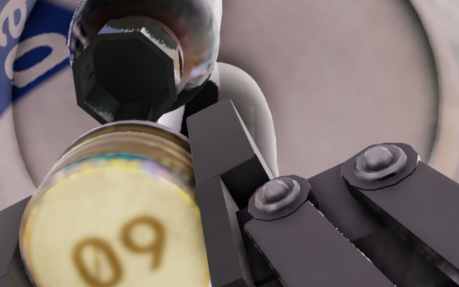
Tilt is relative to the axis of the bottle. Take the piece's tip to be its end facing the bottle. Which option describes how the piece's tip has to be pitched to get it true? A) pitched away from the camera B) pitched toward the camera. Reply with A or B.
B

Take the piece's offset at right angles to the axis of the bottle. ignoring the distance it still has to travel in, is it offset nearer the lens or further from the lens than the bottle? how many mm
further from the lens, 6.5 mm

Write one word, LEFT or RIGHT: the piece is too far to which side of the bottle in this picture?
RIGHT

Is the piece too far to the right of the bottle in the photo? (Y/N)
Y
